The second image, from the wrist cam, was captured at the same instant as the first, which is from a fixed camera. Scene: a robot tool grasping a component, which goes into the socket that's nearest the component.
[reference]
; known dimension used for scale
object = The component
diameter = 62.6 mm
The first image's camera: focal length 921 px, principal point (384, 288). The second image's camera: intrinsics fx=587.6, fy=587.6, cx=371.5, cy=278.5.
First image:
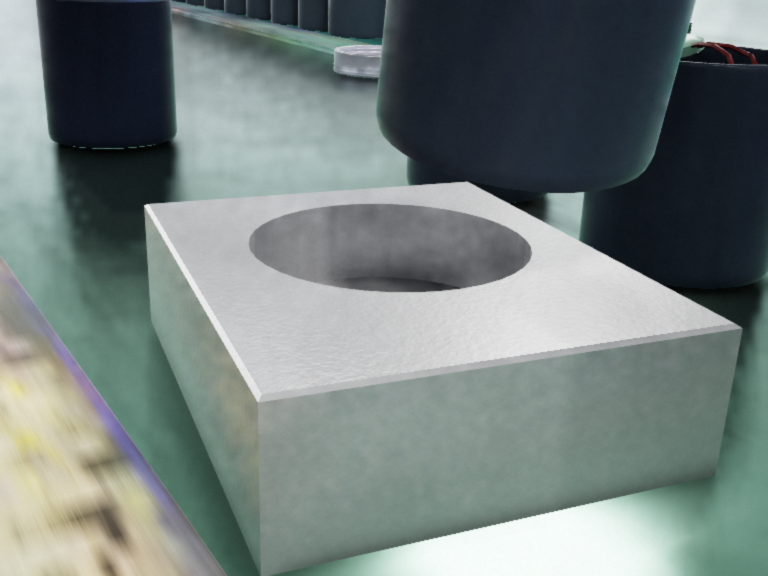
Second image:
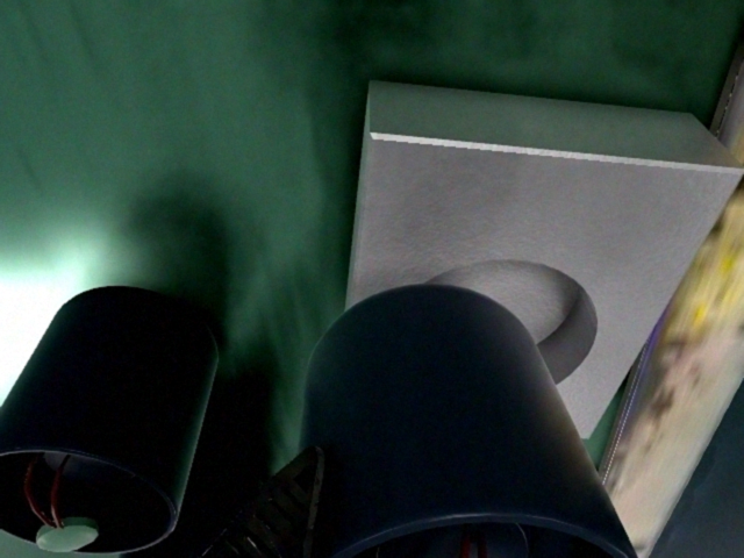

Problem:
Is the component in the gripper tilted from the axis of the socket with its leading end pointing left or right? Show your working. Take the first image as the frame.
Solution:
Leading end at (511, 136)
20 mm back along its center line: (527, 50)
If it were straight, that would be at (519, 46)
The difference has a component of 7.5 px right
At about 4.62 px/mm, that's 7.5 / 4.62 = 1.6 mm
Its back end leans asin(1.6 / 20) = 5° that way, so its leading end points left
So: Left

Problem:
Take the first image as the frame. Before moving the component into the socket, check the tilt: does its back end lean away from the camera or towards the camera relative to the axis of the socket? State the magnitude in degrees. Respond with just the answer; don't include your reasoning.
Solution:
Towards, 10°

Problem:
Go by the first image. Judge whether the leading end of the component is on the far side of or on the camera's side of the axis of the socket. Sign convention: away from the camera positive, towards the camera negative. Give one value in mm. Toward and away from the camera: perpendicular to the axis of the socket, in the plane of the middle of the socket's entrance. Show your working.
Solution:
The first image: leading end at (511, 136), socket at (390, 241)
The second image: leading end at (422, 380), socket at (490, 341)
Let g be the gap along the axis, d the offset away from the first image's camera, and s the offset to the right in the first image
s ≈ 26.5 mm
In the first image it looks 24.9 mm out along the axis: 0.95 g + 0.31 d - 0.02 s = 24.9
In the second image it looks -19.9 mm across the axis (right is positive): -0.75 d - 0.66 s = -19.9
Solving: g = 25.7 mm, d = 3.2 mm
So: 3.2
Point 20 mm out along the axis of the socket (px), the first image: (393, 158)
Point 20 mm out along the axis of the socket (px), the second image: (501, 391)
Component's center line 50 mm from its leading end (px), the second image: (449, 543)
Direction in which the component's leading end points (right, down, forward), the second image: [-0.03, -0.48, 0.87]
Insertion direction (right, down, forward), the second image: [-0.01, -0.64, 0.77]
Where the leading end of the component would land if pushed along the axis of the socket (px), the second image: (416, 315)
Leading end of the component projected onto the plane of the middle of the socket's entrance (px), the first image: (502, 244)
